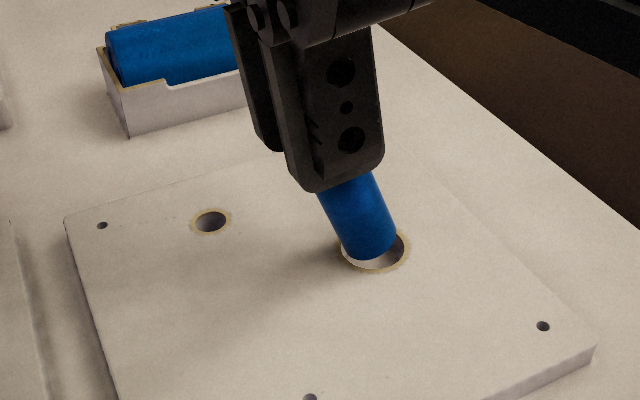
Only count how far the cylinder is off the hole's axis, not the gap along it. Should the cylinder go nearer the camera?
No

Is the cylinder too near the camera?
Yes

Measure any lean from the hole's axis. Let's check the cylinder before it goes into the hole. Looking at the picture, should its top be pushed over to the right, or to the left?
Right

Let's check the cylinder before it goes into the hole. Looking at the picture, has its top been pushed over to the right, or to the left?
Left

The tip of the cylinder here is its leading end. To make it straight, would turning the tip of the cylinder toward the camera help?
Yes

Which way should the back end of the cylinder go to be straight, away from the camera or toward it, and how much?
Away from the camera, 6 degrees.
